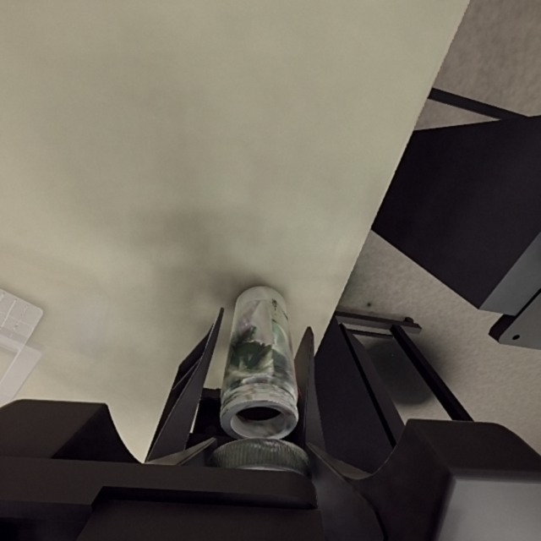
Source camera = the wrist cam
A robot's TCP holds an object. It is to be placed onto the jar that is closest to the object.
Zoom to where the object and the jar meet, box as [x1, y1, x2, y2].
[190, 370, 350, 530]
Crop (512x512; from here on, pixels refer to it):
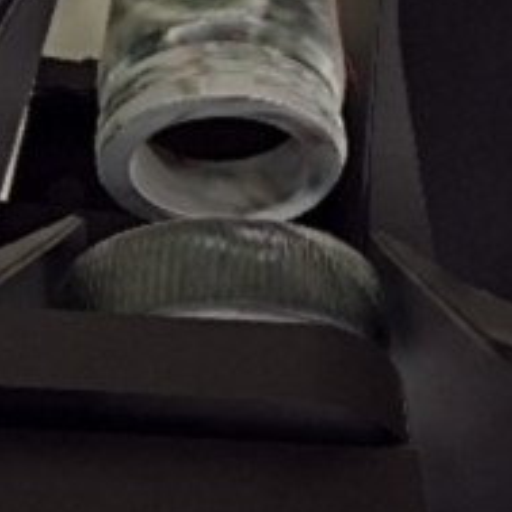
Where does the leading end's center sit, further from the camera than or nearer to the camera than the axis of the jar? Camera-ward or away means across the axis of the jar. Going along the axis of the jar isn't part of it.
Further
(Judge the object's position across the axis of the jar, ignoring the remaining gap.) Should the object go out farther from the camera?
No
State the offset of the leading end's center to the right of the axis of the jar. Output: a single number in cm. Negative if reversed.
0.03
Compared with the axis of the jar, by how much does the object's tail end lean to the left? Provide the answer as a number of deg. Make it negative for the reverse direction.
1
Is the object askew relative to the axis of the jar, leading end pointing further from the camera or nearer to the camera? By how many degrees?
Nearer, 1°
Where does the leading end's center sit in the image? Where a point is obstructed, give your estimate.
(220, 296)
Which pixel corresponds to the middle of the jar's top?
(220, 170)
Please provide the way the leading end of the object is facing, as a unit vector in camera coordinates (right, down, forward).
[-0.02, -0.49, 0.87]
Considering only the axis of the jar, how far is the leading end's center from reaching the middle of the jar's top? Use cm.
1.76 cm
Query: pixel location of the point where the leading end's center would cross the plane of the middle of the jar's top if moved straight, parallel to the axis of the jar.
(222, 179)
